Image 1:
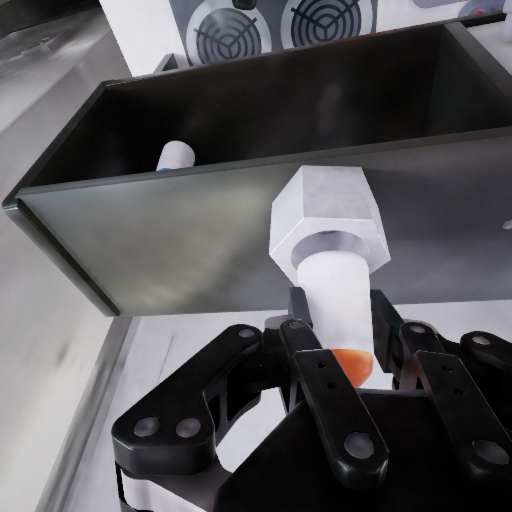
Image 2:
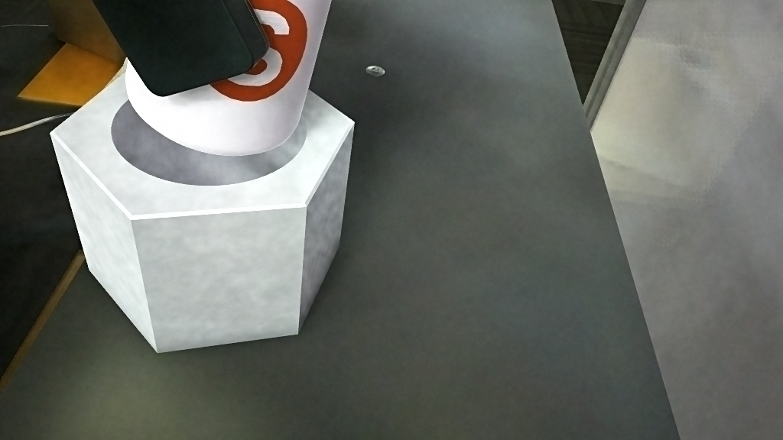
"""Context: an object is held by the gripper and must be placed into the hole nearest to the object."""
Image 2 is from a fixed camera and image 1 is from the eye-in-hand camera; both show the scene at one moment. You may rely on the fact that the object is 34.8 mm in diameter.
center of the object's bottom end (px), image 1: (331, 264)
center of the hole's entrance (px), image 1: (329, 257)
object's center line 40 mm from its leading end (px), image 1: (338, 343)
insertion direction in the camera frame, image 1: [0.07, -0.76, 0.65]
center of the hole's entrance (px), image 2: (212, 124)
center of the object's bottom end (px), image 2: (214, 105)
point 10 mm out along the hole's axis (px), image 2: (209, 84)
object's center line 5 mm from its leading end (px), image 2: (218, 86)
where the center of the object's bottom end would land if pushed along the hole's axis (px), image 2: (215, 123)
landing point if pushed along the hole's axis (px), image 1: (330, 258)

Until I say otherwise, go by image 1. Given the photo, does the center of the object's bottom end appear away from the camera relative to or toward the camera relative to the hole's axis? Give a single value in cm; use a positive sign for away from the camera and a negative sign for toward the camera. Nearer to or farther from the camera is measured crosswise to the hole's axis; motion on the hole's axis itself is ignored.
0.04

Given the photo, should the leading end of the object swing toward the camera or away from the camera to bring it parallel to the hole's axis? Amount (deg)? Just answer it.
away, 13 deg

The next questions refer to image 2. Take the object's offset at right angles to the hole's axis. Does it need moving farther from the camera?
No.

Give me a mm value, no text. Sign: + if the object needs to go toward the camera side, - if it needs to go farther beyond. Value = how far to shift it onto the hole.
0.6
